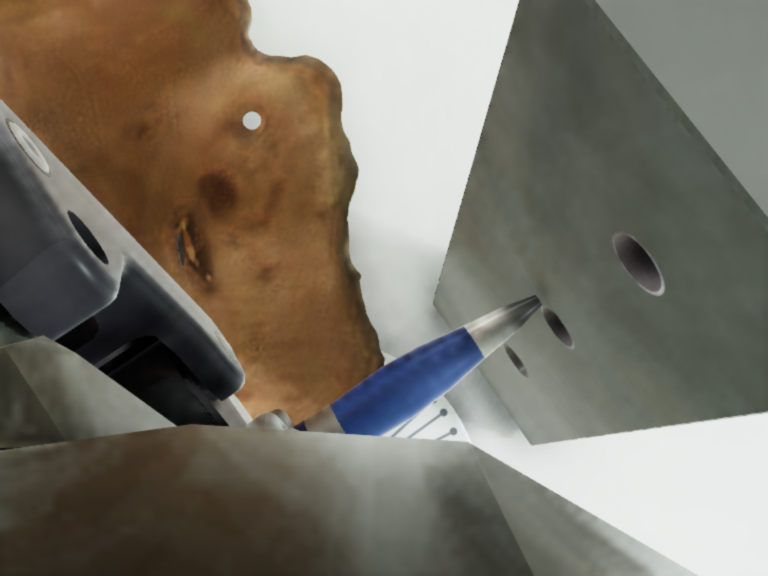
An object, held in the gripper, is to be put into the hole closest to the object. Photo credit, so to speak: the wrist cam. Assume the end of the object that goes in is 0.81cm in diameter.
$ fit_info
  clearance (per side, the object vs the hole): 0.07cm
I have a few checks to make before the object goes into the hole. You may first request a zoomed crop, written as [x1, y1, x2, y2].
[410, 210, 620, 420]
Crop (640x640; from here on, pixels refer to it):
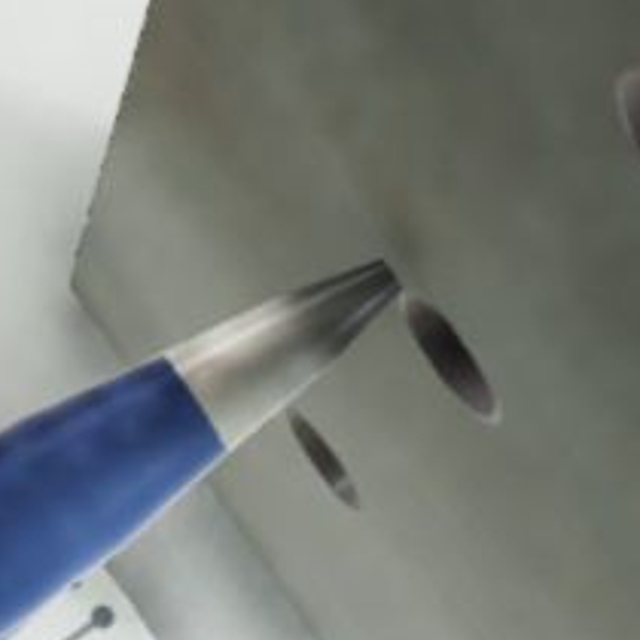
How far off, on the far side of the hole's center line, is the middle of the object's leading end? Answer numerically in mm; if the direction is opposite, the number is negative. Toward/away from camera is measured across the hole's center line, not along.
-5
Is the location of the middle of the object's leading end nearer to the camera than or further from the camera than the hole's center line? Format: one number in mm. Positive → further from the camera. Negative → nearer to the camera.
-5
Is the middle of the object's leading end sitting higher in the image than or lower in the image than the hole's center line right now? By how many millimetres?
Higher, 7 mm
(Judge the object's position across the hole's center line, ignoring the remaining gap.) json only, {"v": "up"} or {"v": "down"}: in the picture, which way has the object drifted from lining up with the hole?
{"v": "up"}
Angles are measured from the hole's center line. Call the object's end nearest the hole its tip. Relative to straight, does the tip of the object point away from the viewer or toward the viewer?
toward
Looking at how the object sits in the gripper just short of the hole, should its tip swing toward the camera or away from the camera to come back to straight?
Its tip should swing 7° away from the camera.
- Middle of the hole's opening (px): [449, 357]
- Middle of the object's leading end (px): [391, 274]
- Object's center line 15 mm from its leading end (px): [195, 402]
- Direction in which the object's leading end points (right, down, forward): [0.84, -0.55, -0.01]
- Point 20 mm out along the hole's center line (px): [200, 527]
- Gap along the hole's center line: 1 mm
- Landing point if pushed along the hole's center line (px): [409, 262]
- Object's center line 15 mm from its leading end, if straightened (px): [199, 404]
